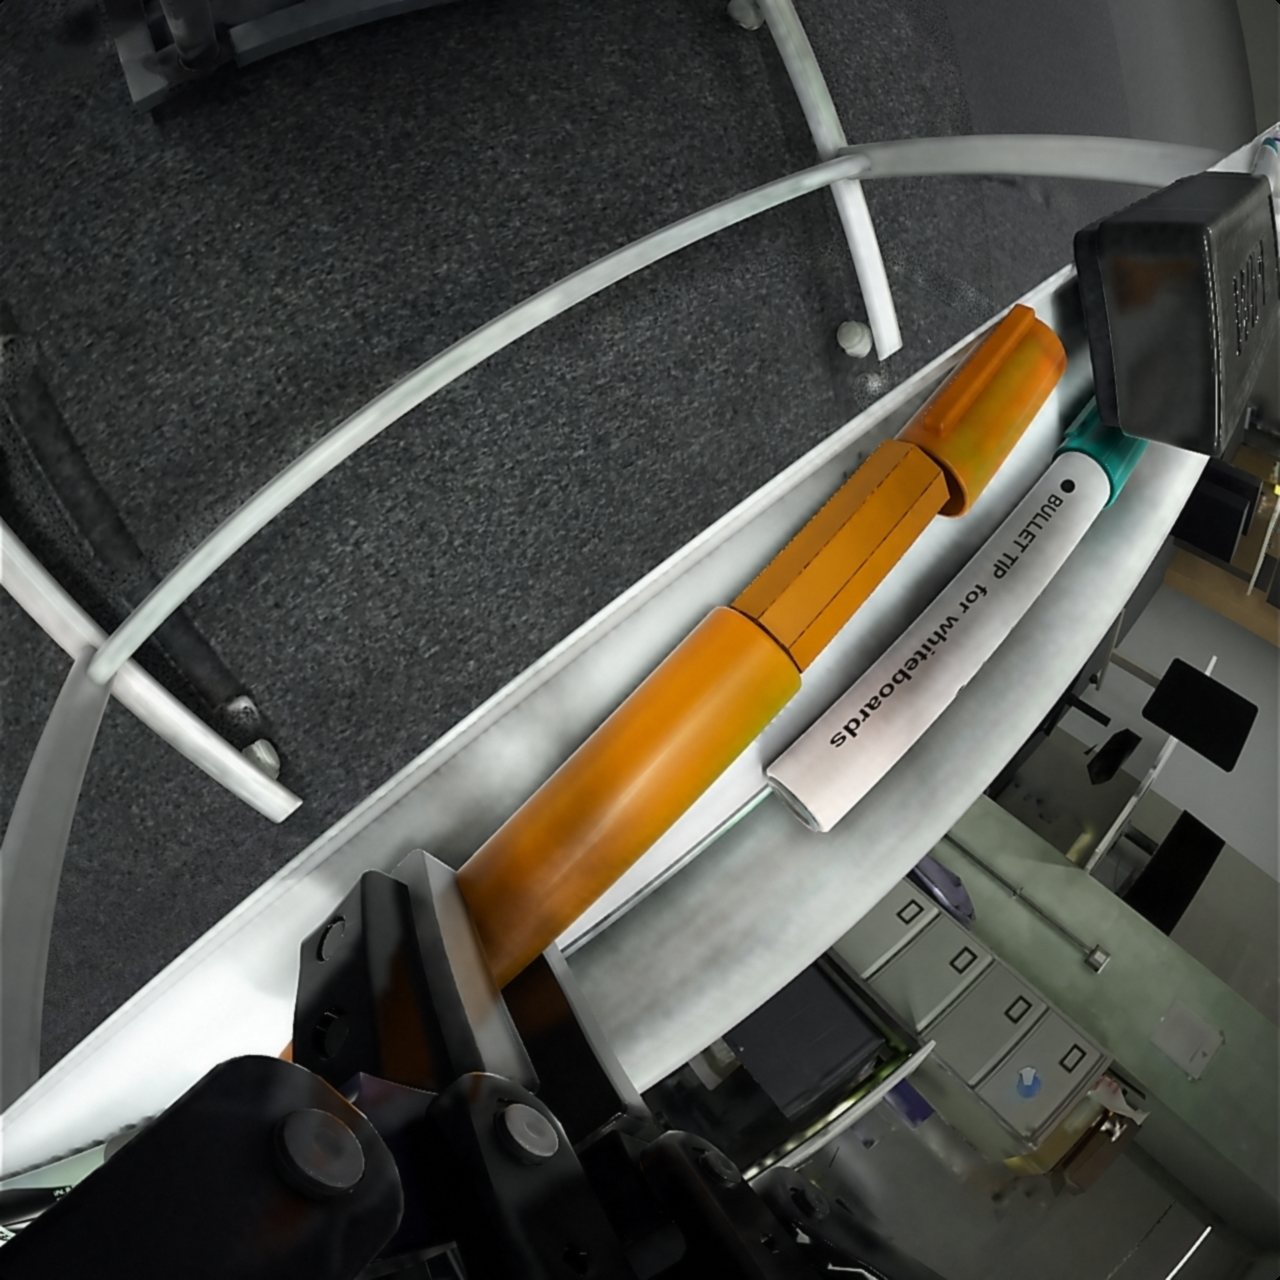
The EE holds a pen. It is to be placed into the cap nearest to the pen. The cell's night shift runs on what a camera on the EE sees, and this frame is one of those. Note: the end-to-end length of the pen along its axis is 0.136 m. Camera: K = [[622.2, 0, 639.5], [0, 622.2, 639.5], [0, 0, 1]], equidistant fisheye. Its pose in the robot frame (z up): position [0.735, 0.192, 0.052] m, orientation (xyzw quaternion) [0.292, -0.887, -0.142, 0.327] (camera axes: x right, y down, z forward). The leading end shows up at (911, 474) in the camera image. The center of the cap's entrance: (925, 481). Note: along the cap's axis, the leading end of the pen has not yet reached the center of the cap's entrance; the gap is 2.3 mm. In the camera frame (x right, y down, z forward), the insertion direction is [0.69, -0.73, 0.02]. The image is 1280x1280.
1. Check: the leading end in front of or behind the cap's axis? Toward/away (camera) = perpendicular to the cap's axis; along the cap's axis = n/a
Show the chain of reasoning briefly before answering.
Leading end at (911, 474), cap at (925, 481)
Gap along the axis ≈ 2.3 mm
Pushed straight in, it lands at (919, 465)
Its miss has a component of 7.9 px toward the viewer
Scale that way ≈ 3.13 px/mm
Offset = 7.9 / 3.13 = 2.5 mm
=> in front

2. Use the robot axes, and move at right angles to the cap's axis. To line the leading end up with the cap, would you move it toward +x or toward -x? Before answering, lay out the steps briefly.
Move to the right ≈ 2.3 mm, along [-0.62, 0.08, 0.78]
Move away from the viewer ≈ 2.5 mm, along [-0.77, 0.10, -0.63]
x: 2.3 × -0.62 + 2.5 × -0.77 = -3.4 mm
=> -x

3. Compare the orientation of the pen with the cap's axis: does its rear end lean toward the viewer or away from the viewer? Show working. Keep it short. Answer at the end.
If it were straight, the pen would be seen about 61° from end-on
It's seen about 56° from end-on
Its rear end leans 61 - 56 = 5° toward the viewer, so its leading end points away from the viewer
=> toward

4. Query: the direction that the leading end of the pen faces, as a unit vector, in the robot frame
[-0.20, -0.98, -0.05]

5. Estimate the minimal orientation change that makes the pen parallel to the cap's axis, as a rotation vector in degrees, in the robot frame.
[-3, 0, 4]

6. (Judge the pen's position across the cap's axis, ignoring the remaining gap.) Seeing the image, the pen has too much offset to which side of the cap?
The left

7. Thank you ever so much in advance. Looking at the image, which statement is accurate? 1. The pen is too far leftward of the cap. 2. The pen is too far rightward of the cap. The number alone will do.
1
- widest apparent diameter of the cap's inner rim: 94 px
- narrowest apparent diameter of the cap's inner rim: 45 px
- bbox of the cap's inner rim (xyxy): [888, 444, 964, 515]
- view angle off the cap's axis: 60 degrees
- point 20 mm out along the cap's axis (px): (850, 570)
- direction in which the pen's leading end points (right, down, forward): [0.69, -0.71, 0.11]
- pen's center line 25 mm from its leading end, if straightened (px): (810, 591)
